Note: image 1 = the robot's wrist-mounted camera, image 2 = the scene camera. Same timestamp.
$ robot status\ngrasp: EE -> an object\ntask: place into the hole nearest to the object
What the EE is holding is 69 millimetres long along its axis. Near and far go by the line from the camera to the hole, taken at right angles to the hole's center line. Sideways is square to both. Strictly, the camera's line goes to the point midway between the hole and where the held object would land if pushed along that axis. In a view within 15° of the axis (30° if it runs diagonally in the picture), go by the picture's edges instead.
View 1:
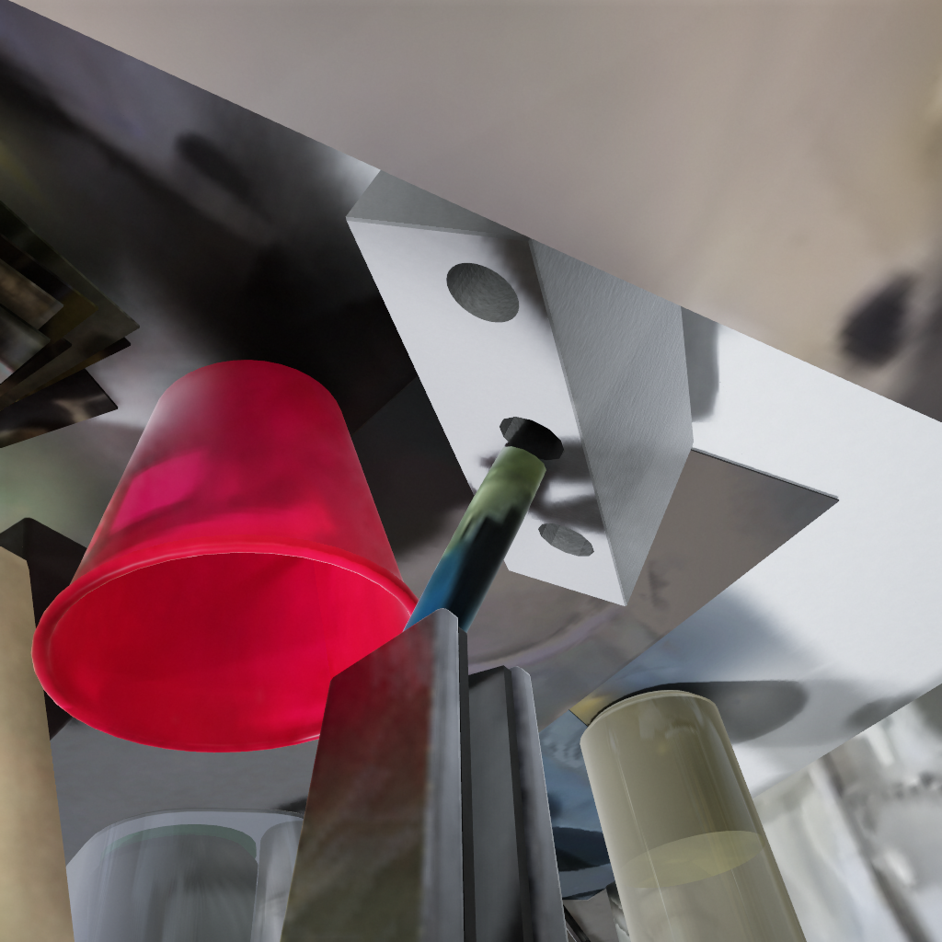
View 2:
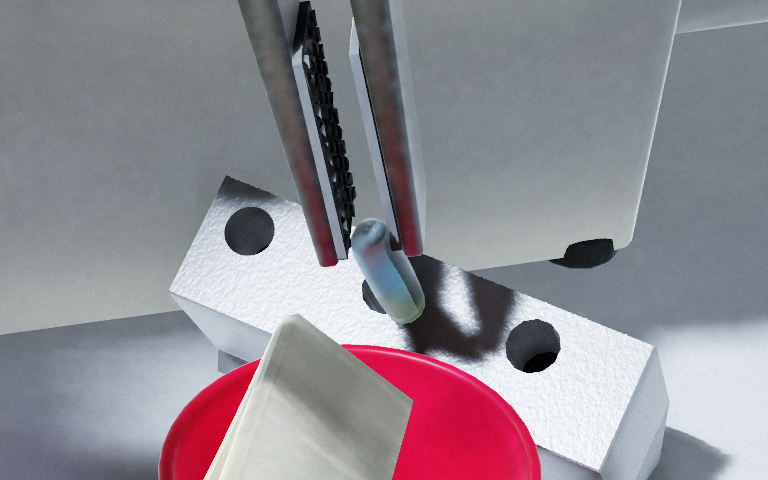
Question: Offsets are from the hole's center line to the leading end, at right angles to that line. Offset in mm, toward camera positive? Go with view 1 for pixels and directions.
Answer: -6.3 mm

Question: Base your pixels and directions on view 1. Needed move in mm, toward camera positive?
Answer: 6.3 mm

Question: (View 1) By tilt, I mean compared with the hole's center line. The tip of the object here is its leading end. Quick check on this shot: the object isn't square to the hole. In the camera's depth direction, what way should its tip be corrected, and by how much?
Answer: Away from the camera, 3°

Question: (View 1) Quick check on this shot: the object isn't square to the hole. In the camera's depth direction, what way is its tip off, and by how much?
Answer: Toward the camera, 3°
